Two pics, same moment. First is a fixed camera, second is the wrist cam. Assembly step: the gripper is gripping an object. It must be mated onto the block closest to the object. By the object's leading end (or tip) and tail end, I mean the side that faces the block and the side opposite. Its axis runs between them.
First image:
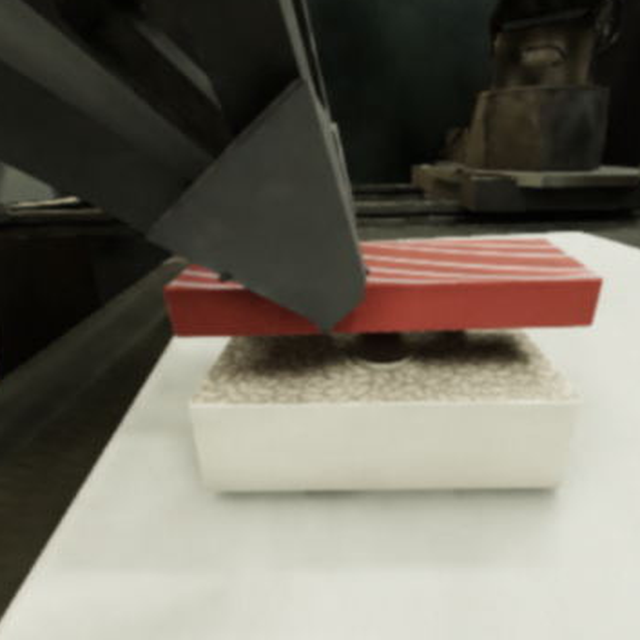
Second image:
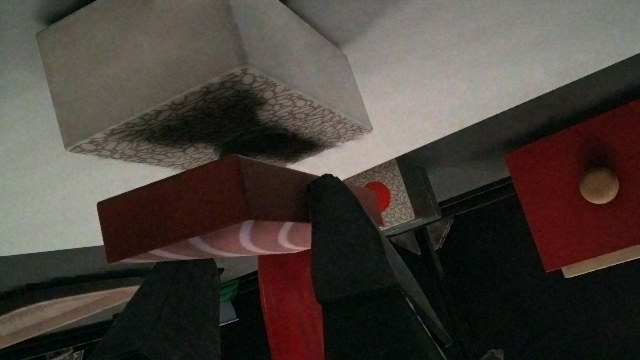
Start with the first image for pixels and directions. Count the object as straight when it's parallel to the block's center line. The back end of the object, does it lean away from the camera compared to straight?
No

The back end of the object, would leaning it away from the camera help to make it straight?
Yes

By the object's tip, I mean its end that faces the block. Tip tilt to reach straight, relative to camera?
4° toward the camera.
